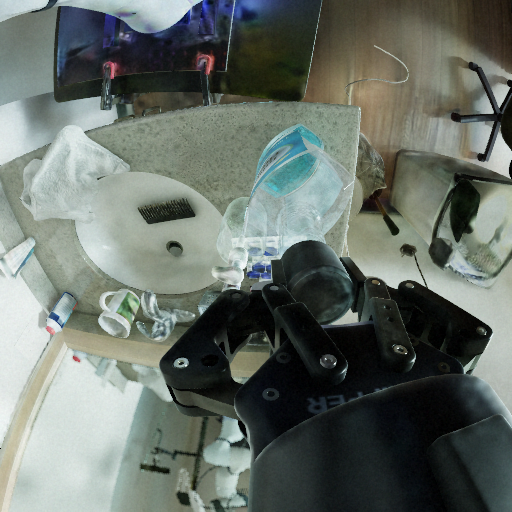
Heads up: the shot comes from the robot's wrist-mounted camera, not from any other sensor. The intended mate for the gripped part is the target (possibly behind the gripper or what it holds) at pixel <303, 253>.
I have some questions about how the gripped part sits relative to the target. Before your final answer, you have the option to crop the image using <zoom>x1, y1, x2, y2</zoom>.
<zoom>230, 210, 370, 350</zoom>
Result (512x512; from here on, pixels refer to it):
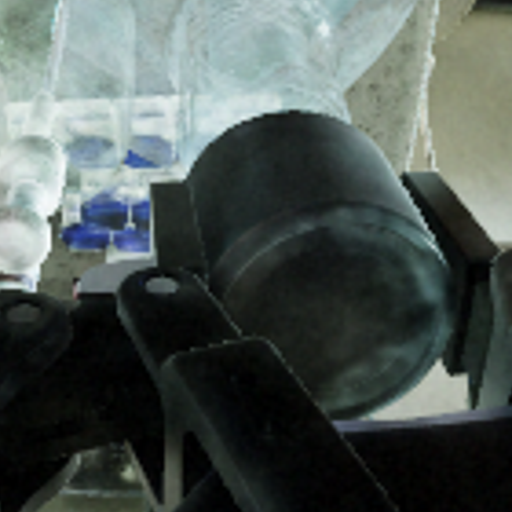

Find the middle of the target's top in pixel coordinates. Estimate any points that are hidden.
[267, 158]

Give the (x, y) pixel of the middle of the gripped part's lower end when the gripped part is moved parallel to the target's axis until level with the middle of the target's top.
[281, 162]

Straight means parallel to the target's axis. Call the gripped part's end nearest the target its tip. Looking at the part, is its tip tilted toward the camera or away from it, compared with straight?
away

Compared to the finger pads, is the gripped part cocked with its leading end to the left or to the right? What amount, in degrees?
right, 1°

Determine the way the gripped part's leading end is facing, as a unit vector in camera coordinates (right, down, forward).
[0.02, -0.37, 0.93]

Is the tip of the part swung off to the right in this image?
No.

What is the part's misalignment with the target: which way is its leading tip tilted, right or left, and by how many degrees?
Left, 6 degrees

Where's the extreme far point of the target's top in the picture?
[277, 221]

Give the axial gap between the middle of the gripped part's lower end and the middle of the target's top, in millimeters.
15 mm

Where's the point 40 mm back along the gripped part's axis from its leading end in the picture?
[330, 319]

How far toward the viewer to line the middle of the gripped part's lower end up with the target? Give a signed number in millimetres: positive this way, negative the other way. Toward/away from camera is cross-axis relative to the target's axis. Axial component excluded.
2

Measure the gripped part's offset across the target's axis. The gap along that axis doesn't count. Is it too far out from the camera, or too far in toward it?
Too far out from the camera, 2 mm.

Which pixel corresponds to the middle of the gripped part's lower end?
[288, 211]

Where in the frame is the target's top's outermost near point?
[256, 86]
